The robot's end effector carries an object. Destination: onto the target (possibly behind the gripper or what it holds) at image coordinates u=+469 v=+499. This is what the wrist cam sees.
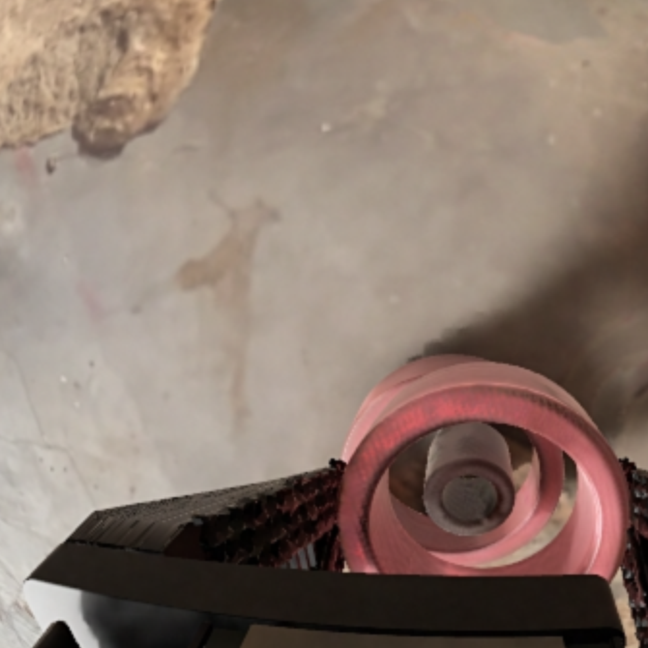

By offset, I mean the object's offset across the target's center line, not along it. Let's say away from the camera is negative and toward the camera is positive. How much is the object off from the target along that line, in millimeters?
+9.7 mm
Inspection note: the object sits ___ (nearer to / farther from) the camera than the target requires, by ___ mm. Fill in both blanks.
Nearer to, 9.7 mm
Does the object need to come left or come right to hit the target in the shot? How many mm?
Left, 4.1 mm
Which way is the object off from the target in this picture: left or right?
right
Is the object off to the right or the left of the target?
It's off to the right.
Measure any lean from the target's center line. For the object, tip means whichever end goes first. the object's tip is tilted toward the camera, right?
no
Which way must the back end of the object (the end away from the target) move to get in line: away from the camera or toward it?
Away from the camera
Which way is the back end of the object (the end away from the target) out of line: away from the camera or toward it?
Toward it
